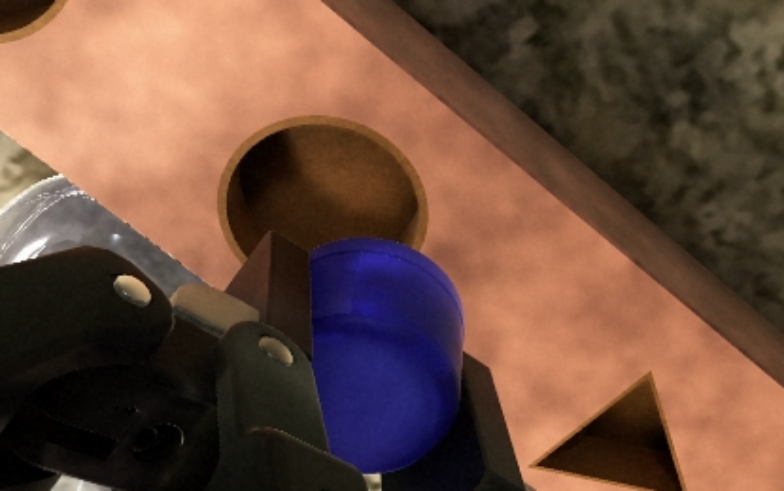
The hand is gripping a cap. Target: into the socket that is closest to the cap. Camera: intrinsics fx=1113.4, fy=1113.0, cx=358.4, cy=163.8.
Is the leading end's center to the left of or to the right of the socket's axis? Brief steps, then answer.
Leading end at (368, 318), socket at (321, 212)
Gap along the axis ≈ 30.8 mm
Pushed straight in, it lands at (383, 224)
Its miss has a component of 63.2 px right
Scale that way ≈ 5.37 px/mm
Offset = 63.2 / 5.37 = 11.8 mm
=> Right
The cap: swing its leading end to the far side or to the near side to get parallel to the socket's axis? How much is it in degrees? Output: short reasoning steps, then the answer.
If it were straight, the cap would be seen about 35° from end-on
It's seen about 35° from end-on
Its rear end leans 35 - 35 = 0°
=> 0°
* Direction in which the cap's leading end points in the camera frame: [0.10, -0.45, 0.89]
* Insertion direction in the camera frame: [0.10, -0.44, 0.89]
